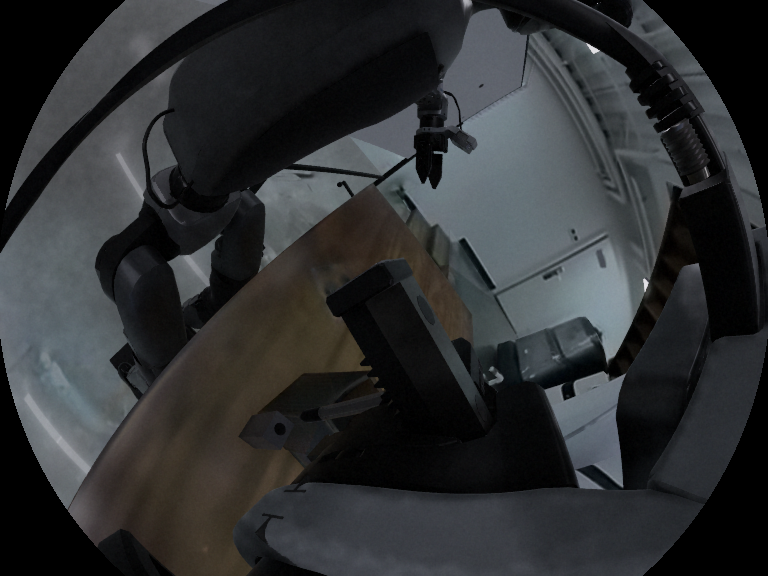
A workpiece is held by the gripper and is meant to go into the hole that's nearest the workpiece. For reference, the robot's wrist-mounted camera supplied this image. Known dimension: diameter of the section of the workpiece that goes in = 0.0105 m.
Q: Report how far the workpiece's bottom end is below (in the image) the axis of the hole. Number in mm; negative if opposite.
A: -8
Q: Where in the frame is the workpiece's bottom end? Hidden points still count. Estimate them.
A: [300, 417]
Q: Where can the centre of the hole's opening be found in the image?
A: [280, 429]
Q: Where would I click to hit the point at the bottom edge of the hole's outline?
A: [281, 435]
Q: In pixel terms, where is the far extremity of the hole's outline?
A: [285, 428]
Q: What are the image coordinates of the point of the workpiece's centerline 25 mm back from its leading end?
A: [318, 414]
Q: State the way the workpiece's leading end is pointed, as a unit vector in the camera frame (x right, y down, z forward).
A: [-0.74, 0.44, 0.51]
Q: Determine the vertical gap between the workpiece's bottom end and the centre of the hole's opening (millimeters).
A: 34
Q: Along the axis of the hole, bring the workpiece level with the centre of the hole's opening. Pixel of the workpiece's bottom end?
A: [280, 420]
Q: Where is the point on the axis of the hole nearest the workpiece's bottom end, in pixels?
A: [300, 427]
